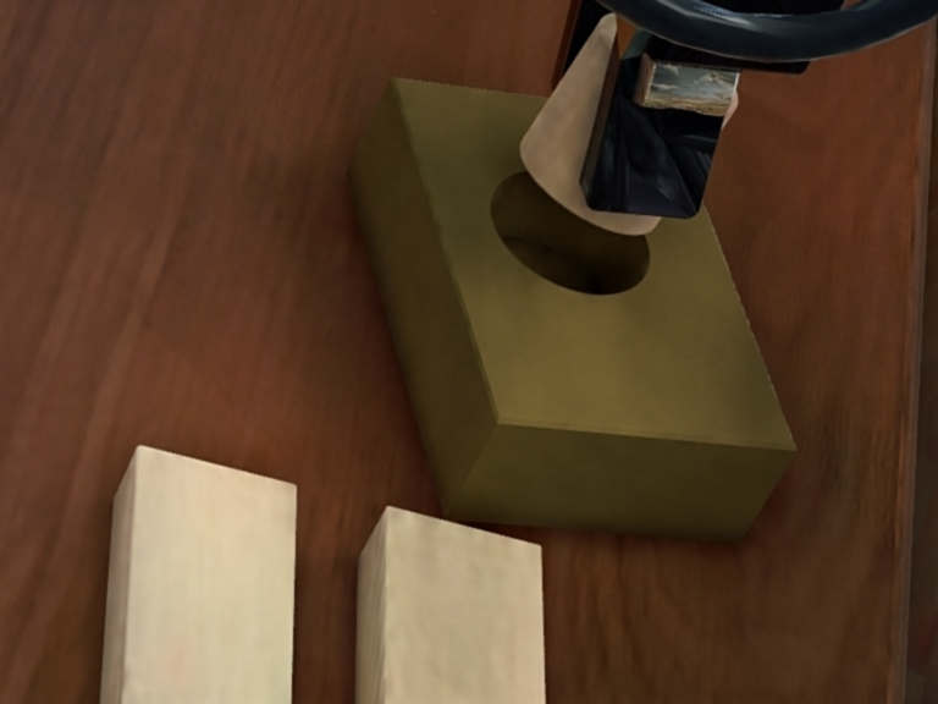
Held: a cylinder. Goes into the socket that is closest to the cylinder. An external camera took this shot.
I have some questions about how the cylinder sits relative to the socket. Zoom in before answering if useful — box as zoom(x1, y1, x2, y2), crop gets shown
zoom(420, 70, 720, 370)
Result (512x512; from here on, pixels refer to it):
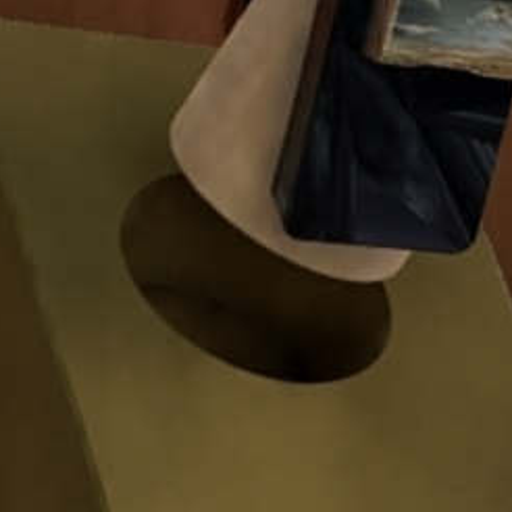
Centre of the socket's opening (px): (256, 275)
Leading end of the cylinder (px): (285, 196)
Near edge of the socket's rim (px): (213, 357)
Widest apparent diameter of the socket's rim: 294 px
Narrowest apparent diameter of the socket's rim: 178 px
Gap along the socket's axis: 10 mm
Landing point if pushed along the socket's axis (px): (248, 264)

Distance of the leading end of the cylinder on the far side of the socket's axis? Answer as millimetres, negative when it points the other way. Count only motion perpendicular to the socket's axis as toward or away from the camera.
+1

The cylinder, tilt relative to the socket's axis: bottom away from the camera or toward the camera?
Toward
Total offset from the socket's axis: 2 mm
